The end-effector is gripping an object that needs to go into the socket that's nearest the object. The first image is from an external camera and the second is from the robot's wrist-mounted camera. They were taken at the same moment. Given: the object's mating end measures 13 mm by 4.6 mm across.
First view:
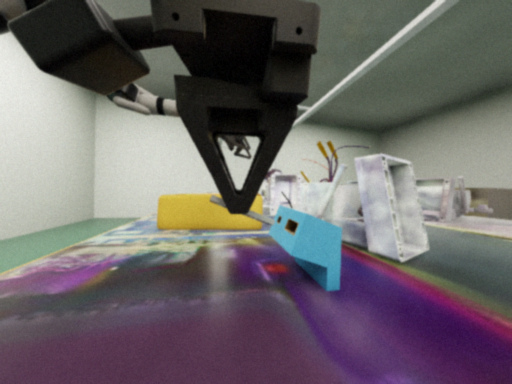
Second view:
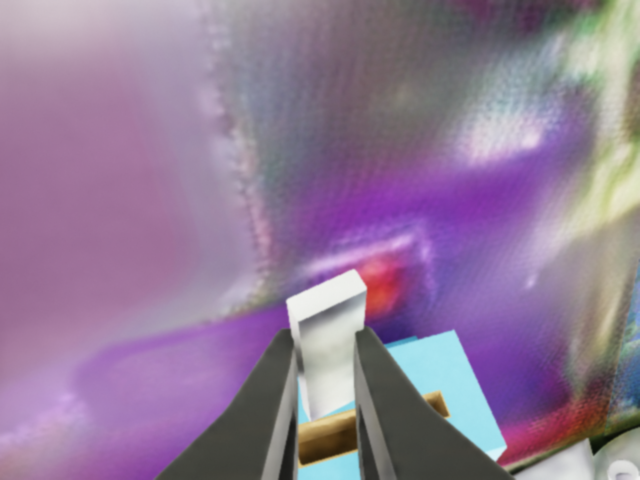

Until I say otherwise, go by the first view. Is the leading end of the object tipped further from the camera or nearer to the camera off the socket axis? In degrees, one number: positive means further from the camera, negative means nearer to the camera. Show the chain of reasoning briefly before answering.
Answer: If it were straight, the object would be seen about 69° from end-on
It's seen about 69° from end-on
Its back end leans 69 - 69 = 0°
Answer: 0
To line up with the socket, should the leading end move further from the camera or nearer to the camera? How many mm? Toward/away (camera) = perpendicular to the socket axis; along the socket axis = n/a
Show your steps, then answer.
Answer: The first view: leading end at (271, 222), socket at (291, 226)
The second view: leading end at (330, 402), socket at (329, 437)
Let g be the gap along the axis, d the offset away from the first view's camera, and s the offset downward in the first view
s ≈ 2.9 mm
In the first view it looks 16.5 mm out along the axis: 0.88 g + 0.47 d - 0.01 s = 16.5
In the second view it looks 0.9 mm across the axis (right is positive): 0.96 d - 0.27 s = 0.9
Solving: g = 17.8 mm, d = 1.8 mm
Answer: nearer, 1.8 mm
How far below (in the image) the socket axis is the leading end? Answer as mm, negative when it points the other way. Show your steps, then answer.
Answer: Leading end at (271, 222), socket at (291, 226)
Gap along the axis ≈ 17.7 mm
Pushed straight in, it lands at (289, 229)
Its miss has a component of 3.4 px toward the bottom of the picture
Scale that way ≈ 1.14 px/mm
Offset = 3.4 / 1.14 = 3.0 mm
Answer: 3.0
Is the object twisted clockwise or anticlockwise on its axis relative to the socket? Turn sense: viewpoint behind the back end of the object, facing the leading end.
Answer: anticlockwise
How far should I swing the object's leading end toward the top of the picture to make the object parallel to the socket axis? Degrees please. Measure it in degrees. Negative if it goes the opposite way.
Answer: 1
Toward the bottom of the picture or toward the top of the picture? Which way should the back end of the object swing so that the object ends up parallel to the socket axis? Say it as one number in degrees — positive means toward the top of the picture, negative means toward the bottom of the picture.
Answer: -1
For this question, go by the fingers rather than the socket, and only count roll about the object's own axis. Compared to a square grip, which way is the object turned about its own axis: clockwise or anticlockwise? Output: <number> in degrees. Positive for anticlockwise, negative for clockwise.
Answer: 26
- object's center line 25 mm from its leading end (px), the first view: (245, 212)
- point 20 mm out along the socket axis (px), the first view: (271, 218)
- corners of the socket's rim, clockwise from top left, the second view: (291, 428), (357, 409), (368, 445), (300, 466)
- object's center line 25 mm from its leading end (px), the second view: (329, 362)
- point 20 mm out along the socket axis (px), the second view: (327, 412)
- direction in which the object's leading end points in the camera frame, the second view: [0.02, 0.56, 0.83]
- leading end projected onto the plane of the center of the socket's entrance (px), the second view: (331, 424)
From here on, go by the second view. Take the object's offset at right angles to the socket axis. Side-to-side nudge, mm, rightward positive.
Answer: -0.9 mm
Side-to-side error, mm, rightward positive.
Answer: 0.9 mm
